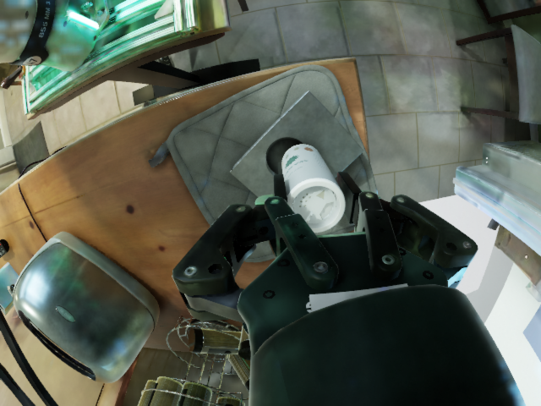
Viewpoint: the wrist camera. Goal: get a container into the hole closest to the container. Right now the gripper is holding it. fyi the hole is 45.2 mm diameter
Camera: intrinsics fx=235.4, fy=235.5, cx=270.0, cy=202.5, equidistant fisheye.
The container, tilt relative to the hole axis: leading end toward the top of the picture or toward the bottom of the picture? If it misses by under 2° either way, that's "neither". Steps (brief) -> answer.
Leading end at (302, 163)
50 mm back along its center line: (308, 184)
If it were straight, that would be at (307, 178)
The difference has a component of 5.3 px toward the bottom of the picture
At about 1.17 px/mm, that's 5.3 / 1.17 = 4.5 mm
Its rear end leans asin(4.5 / 50) = 5° that way, so its leading end points toward the top of the picture
Answer: Up
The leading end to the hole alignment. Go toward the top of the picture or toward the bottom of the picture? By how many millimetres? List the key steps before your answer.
Leading end at (302, 163), hole at (287, 159)
Gap along the axis ≈ 3.1 mm
Pushed straight in, it lands at (301, 162)
Its miss has a component of 3.3 px toward the bottom of the picture
Scale that way ≈ 0.96 px/mm
Offset = 3.3 / 0.96 = 3.4 mm
Answer: Up, 3.4 mm
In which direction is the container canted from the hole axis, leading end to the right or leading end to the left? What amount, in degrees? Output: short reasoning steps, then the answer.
Leading end at (302, 163)
50 mm back along its center line: (308, 184)
If it were straight, that would be at (307, 178)
The difference has a component of 1.1 px to the right
At about 1.22 px/mm, that's 1.1 / 1.22 = 0.9 mm
Its rear end leans asin(0.9 / 50) = 1° that way, so its leading end points to the left
Answer: Left, 1°
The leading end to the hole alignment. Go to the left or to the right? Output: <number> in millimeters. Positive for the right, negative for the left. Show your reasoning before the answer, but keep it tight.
Leading end at (302, 163), hole at (287, 159)
Gap along the axis ≈ 3.1 mm
Pushed straight in, it lands at (301, 162)
Its miss has a component of 14.4 px to the right
Scale that way ≈ 0.98 px/mm
Offset = 14.4 / 0.98 = 14.7 mm
Answer: -14.7
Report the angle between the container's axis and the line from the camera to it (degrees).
20°
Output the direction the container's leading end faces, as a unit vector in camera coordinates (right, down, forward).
[0.02, -0.49, 0.87]
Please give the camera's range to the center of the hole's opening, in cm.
23.9 cm
